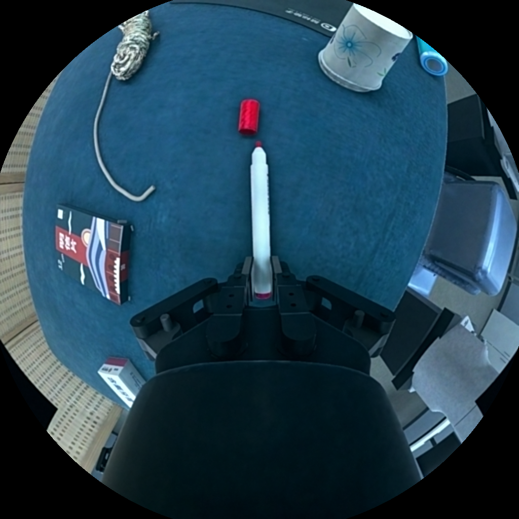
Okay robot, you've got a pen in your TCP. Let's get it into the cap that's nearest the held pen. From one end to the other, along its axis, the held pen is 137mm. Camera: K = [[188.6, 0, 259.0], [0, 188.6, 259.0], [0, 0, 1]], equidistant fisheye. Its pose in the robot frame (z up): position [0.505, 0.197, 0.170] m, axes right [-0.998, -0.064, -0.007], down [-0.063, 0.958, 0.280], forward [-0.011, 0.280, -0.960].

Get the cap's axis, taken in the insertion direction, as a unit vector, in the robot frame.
[0.00, -1.00, 0.00]
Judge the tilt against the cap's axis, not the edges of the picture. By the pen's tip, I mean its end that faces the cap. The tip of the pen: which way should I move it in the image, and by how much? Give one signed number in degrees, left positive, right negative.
-5°
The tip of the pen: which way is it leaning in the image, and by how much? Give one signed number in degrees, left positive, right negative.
5°
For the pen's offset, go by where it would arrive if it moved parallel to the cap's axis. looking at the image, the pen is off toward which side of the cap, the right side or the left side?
the right side
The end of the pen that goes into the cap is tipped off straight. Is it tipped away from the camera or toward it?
away
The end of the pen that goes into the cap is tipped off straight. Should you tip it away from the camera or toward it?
toward
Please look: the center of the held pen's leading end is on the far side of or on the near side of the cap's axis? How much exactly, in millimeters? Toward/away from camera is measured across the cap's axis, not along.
Unclear from this view: probably between 1.0 mm to the near side and 10.0 mm to the far side. A closer look or another angle would help.
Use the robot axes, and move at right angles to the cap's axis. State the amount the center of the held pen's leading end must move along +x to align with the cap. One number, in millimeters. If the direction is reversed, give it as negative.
+9.6
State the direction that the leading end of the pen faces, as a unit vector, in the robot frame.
[0.09, -0.98, -0.15]
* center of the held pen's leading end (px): [258, 141]
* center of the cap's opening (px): [247, 132]
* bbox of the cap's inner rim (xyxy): [239, 129, 255, 134]
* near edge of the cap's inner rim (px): [247, 129]
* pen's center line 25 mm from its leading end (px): [259, 166]
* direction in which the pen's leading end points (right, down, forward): [-0.03, -0.99, -0.13]
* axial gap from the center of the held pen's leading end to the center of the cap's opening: 7.3 mm
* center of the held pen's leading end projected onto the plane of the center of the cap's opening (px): [258, 134]
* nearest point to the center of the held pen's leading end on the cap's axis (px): [247, 139]
